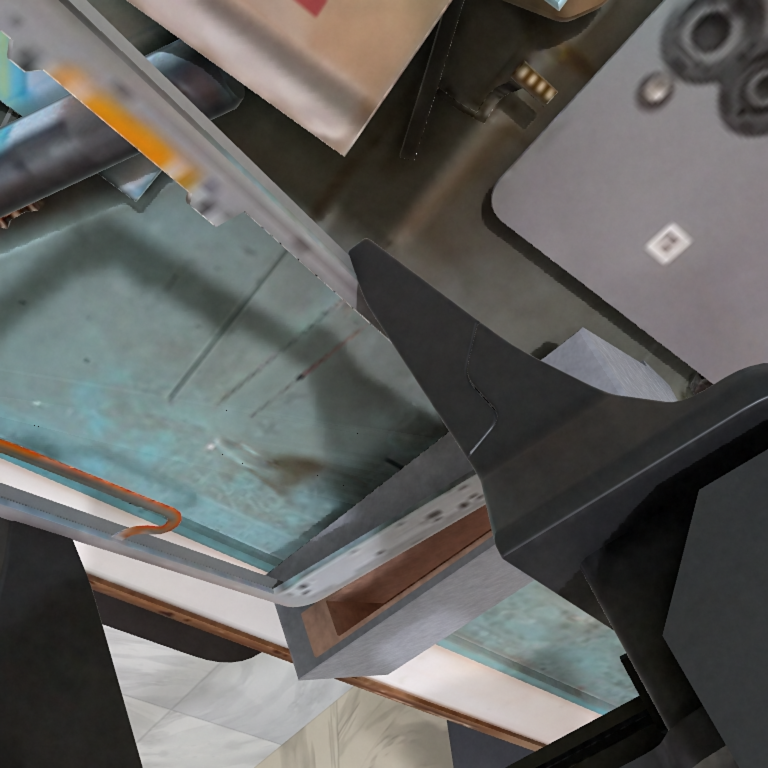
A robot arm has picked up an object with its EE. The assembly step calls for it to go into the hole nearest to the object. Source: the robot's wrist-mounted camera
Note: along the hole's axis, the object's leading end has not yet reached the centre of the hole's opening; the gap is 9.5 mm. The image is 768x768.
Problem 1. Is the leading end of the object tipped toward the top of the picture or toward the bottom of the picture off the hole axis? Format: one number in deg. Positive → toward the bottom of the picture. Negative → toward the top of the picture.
10
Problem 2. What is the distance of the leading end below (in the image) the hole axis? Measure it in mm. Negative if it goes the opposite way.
-2.5
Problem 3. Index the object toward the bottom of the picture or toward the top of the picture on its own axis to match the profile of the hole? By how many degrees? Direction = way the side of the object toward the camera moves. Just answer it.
0°
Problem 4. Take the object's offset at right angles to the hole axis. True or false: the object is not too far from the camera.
True
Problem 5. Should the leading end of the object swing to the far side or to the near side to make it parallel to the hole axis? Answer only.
near side
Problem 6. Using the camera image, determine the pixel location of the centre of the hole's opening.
(436, 544)
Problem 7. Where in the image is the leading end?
(418, 531)
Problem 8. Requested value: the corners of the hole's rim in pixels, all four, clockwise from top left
(325, 601), (548, 438), (569, 475), (338, 637)
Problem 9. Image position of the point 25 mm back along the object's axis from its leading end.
(366, 502)
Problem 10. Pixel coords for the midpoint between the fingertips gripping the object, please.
(187, 397)
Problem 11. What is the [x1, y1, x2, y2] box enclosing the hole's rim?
[325, 438, 569, 637]
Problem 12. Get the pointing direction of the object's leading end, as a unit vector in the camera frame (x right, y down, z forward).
[0.50, 0.39, 0.78]
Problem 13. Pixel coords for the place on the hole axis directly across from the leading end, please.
(414, 541)
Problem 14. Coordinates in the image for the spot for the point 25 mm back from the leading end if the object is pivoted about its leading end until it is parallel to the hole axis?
(352, 521)
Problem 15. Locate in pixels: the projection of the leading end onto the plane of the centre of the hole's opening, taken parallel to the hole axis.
(440, 534)
